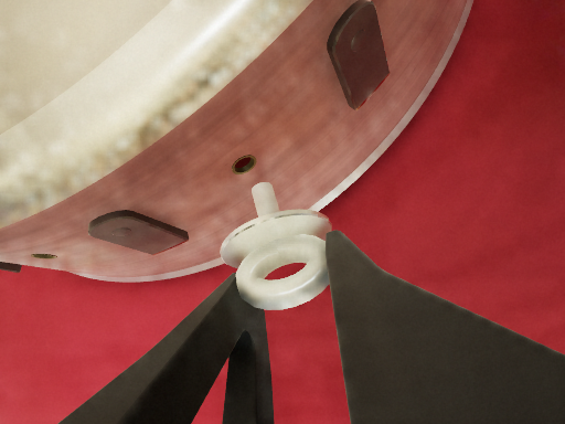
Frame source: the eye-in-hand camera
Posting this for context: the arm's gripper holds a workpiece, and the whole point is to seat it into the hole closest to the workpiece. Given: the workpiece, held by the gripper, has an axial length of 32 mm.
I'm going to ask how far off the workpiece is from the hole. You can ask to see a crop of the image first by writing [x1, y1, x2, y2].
[150, 50, 410, 310]
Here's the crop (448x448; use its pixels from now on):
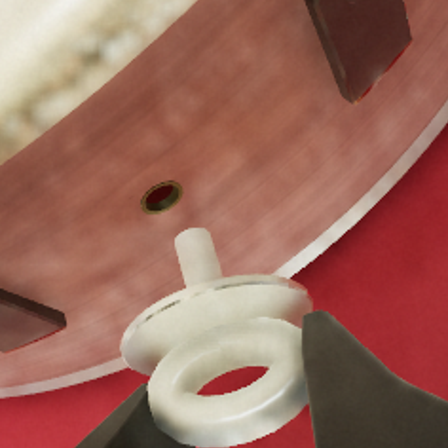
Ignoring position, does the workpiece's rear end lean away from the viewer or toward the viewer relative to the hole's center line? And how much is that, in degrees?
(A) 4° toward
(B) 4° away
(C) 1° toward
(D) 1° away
A
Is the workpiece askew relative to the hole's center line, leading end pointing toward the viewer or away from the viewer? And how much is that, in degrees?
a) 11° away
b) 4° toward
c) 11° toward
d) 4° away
d
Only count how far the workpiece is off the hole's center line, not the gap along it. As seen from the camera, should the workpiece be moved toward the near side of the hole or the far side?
far
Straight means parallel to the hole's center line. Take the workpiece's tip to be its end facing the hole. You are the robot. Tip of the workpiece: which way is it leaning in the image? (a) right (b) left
a
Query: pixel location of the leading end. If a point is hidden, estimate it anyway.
(192, 238)
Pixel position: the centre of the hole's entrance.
(162, 199)
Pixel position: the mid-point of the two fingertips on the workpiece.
(245, 381)
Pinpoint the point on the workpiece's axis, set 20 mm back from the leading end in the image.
(226, 357)
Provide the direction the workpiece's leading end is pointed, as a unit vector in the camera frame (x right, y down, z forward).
[-0.26, -0.84, 0.48]
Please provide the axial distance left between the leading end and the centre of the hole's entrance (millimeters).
14.5 mm
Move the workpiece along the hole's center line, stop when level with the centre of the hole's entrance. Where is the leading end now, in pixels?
(153, 171)
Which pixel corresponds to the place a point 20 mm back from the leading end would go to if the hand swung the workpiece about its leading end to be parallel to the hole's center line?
(255, 348)
